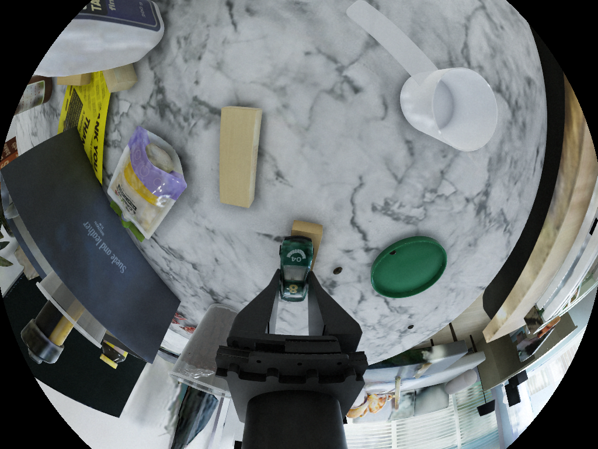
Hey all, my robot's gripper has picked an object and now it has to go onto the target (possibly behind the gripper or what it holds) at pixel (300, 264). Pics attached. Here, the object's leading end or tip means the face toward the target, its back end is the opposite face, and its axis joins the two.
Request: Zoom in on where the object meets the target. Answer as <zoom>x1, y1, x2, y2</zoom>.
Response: <zoom>240, 180, 380, 320</zoom>
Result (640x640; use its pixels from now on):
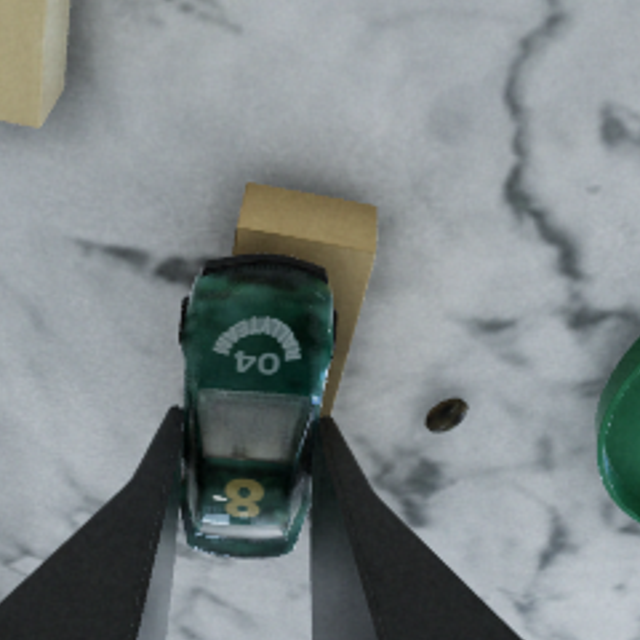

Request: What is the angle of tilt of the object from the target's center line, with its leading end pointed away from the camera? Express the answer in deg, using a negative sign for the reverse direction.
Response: 3

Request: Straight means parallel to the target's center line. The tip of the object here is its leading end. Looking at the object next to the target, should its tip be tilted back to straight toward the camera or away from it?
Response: Its tip should be tilted back toward the camera.

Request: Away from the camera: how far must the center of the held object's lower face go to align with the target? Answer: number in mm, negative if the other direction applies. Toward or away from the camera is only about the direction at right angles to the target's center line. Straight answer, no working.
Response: 3

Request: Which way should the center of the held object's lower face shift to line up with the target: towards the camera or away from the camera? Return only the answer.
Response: away

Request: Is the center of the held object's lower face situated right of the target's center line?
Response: no

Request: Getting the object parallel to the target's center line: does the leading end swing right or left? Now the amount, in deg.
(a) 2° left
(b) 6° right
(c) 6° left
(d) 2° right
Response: b

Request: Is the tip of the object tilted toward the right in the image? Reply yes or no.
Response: no

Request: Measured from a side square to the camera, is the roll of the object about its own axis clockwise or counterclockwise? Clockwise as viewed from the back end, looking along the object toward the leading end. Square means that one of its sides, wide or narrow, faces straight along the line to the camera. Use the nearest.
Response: clockwise

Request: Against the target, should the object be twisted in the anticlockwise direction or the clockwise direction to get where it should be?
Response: clockwise
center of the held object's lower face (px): (251, 383)
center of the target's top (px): (274, 386)
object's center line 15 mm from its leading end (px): (250, 440)
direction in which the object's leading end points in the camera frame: [-0.01, -0.54, 0.84]
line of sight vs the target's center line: 46°
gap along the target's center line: 4 mm
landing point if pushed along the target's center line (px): (253, 371)
